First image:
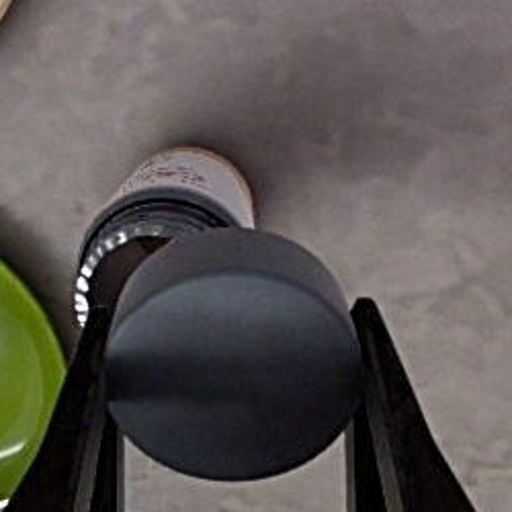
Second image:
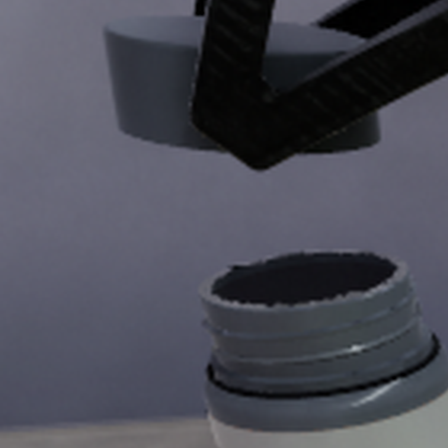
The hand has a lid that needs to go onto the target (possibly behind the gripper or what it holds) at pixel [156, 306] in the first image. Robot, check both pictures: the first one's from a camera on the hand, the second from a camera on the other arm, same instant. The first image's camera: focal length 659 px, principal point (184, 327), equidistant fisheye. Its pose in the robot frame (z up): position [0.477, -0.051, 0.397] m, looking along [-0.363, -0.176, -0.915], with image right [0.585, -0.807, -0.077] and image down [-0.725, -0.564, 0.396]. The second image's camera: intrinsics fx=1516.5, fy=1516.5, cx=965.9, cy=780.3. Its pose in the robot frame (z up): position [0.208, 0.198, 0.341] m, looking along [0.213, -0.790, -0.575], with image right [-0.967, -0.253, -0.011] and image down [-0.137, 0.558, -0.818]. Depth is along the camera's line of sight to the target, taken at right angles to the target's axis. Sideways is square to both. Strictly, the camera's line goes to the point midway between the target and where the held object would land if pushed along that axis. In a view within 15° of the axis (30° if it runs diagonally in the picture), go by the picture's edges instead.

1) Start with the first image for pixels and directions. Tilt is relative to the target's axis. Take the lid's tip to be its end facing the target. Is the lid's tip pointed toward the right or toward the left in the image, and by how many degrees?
Toward the left, 2.3°
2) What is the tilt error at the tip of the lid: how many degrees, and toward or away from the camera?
7.5° toward the camera
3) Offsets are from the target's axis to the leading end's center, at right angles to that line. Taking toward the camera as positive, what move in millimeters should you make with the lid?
-6.2 mm
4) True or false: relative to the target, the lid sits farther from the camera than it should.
False
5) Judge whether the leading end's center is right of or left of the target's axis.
right
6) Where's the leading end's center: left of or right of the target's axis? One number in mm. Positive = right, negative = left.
17.8
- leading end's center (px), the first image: (232, 337)
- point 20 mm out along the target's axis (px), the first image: (146, 340)
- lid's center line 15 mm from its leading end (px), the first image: (232, 380)
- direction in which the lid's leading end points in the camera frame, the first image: [0.06, -0.52, 0.85]
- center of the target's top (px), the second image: (305, 276)
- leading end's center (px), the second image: (252, 130)
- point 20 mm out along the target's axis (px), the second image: (278, 174)
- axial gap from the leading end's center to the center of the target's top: 24.7 mm
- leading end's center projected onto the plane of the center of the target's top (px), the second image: (285, 254)
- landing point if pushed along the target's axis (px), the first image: (233, 295)
